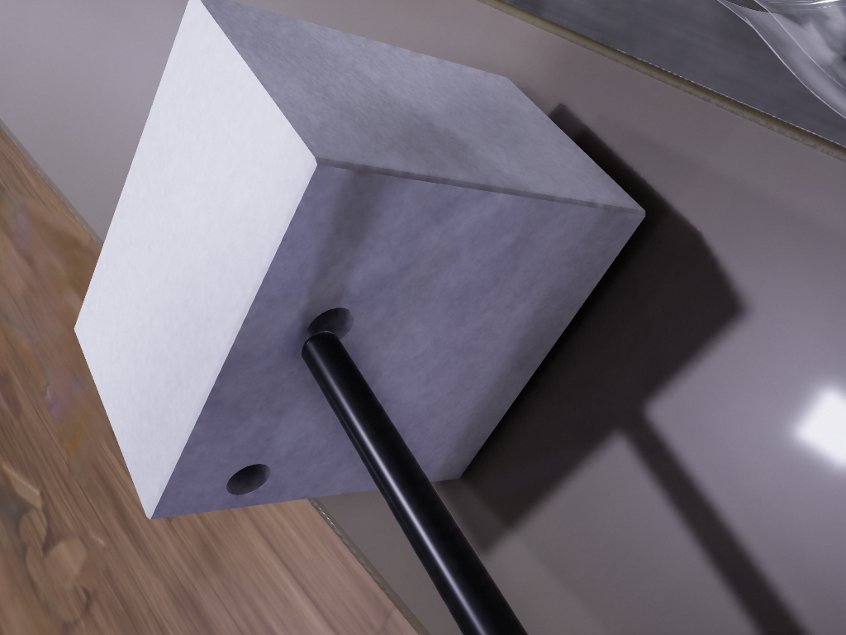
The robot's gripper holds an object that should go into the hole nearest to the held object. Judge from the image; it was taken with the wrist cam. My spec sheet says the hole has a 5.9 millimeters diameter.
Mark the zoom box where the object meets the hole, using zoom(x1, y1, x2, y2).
zoom(180, 240, 470, 530)
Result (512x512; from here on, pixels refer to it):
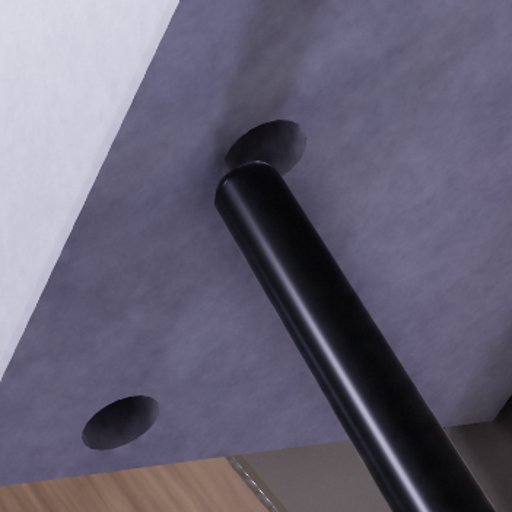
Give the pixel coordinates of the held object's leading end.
(240, 179)
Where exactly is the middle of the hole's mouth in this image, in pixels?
(265, 154)
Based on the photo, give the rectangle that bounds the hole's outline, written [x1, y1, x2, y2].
[222, 119, 306, 188]
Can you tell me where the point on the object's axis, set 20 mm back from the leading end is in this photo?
(398, 437)
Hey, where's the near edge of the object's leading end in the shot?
(230, 163)
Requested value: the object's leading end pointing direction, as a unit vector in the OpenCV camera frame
[-0.51, -0.72, 0.47]
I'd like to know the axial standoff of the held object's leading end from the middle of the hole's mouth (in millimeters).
1.2 mm
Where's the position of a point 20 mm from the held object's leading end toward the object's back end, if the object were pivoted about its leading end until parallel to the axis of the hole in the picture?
(388, 423)
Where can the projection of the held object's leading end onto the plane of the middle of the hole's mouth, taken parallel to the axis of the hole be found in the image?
(232, 166)
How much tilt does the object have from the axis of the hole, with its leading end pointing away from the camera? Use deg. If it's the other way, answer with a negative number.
-6.8
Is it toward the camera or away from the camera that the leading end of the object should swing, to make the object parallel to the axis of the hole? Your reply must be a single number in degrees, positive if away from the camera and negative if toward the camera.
6.8
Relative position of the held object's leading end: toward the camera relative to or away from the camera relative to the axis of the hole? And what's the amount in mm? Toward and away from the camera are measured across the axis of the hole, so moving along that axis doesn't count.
Toward, 0.7 mm
